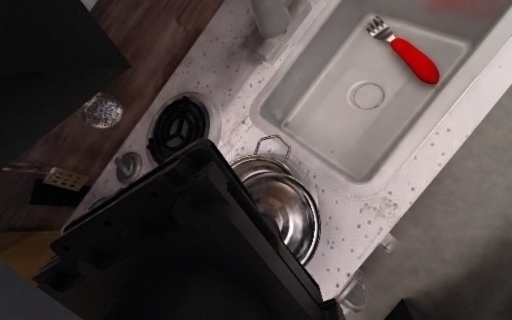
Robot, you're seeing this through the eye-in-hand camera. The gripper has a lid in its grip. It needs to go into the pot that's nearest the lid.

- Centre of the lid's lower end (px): (267, 222)
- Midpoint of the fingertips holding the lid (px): (260, 222)
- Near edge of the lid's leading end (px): (321, 228)
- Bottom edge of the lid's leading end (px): (262, 280)
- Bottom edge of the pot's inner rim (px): (246, 258)
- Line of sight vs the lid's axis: 20.5°
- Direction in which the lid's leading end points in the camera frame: [0.39, 0.25, 0.88]
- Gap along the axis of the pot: 8.4 mm
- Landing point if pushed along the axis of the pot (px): (270, 222)
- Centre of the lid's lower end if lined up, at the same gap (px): (247, 204)
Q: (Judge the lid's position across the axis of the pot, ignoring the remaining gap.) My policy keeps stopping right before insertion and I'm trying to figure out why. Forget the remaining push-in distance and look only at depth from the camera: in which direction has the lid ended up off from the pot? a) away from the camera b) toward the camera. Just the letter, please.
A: b
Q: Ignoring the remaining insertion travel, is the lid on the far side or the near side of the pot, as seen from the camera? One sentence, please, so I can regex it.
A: It is on the near side.
